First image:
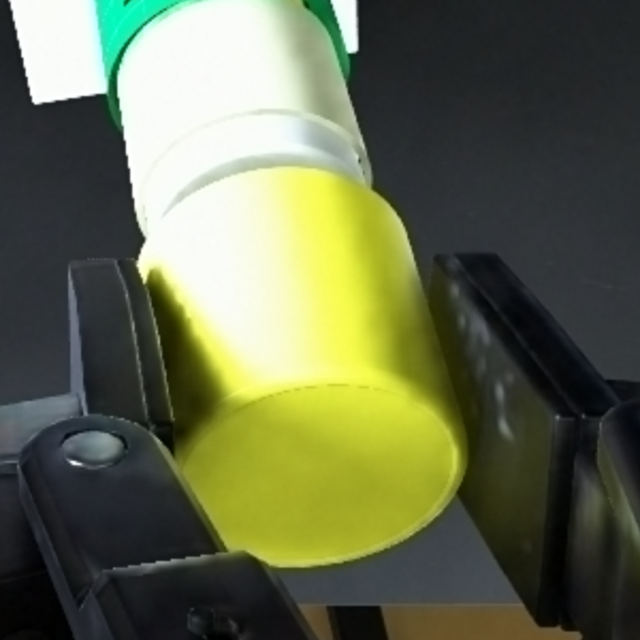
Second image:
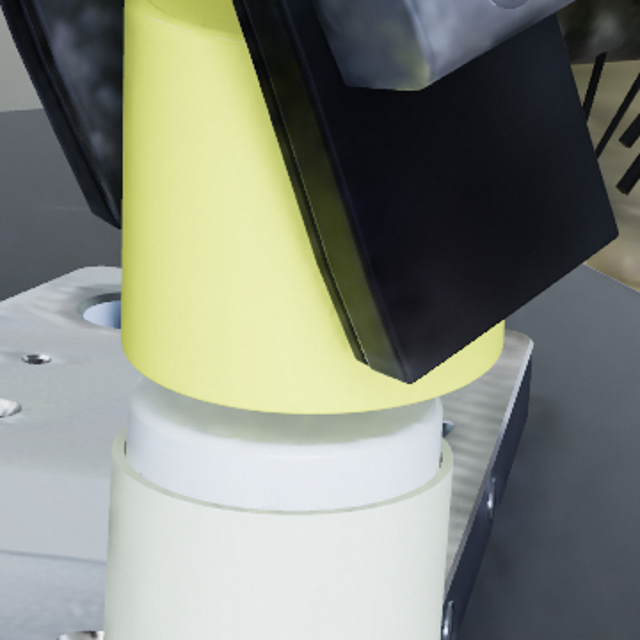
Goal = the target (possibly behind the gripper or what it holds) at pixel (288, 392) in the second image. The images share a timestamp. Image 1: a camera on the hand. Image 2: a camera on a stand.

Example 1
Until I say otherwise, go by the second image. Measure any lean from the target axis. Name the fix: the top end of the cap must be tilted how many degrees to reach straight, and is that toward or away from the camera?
3 degrees away from the camera

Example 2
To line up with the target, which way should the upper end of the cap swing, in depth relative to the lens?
Away from the lens

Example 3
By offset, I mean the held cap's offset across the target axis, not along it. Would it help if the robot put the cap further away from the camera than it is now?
No

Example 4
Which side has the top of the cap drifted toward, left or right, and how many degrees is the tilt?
Left, 2°

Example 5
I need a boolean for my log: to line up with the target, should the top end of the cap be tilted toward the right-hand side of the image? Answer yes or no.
yes

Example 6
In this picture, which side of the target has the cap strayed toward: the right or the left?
It has strayed toward the right.
